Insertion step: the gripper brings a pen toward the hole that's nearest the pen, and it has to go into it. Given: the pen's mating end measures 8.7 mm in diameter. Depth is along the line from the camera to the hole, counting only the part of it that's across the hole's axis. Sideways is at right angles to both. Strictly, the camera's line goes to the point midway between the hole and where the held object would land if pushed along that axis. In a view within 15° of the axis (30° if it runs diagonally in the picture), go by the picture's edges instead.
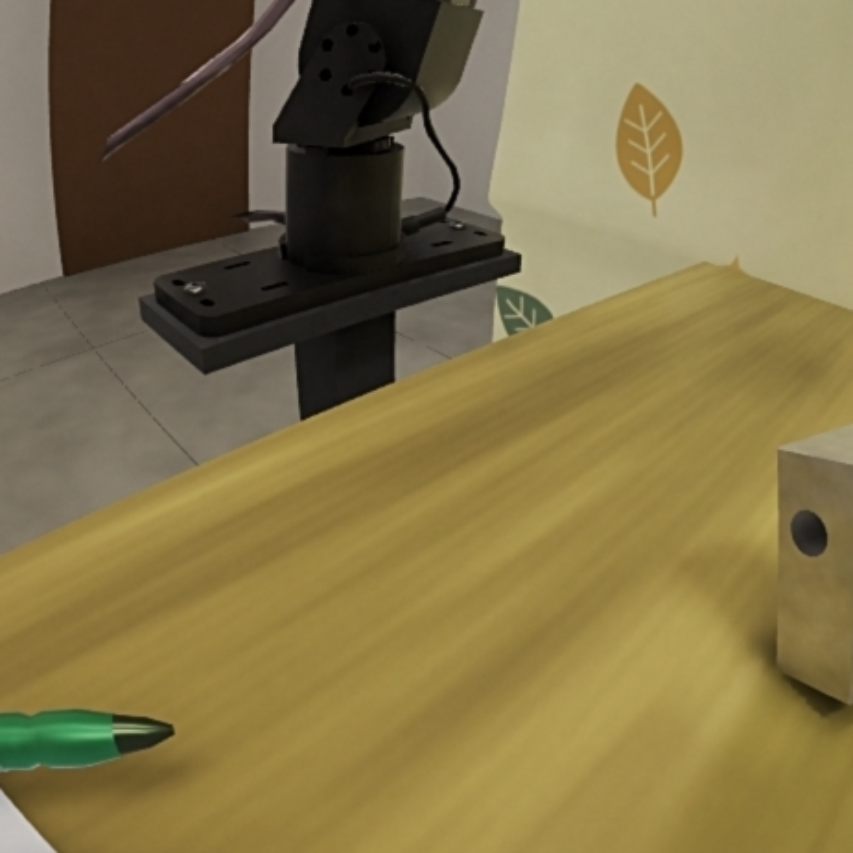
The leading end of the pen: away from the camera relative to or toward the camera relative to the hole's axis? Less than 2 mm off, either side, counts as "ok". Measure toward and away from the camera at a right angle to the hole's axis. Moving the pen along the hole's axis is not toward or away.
away
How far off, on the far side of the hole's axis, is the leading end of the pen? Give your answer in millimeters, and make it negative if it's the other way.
4.9
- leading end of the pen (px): (173, 729)
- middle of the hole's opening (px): (808, 533)
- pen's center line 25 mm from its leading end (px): (25, 740)
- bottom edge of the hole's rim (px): (818, 556)
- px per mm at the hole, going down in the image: 4.7
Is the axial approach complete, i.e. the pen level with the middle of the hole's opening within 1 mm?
no
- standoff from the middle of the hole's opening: 122.7 mm
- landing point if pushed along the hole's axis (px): (792, 537)
